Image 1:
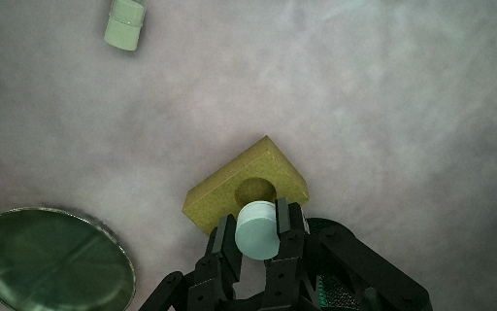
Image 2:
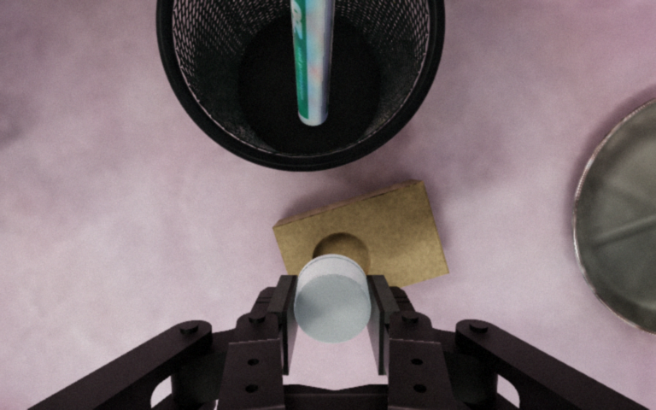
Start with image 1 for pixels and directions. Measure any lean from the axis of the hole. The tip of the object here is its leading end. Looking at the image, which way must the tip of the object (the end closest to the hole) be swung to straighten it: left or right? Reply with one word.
left
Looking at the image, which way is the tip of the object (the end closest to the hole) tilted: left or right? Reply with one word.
right
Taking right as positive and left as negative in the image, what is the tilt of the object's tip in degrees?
3°
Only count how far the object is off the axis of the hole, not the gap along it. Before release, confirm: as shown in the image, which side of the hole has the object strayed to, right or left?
Right
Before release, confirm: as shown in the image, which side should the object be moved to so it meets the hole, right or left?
Left
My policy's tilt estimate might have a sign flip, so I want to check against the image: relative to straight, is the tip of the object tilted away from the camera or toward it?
The tip is tilted away from the camera.
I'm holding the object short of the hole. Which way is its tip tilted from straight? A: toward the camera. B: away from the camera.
B
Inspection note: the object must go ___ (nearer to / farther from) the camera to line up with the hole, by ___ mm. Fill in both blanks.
Farther from, 3.2 mm
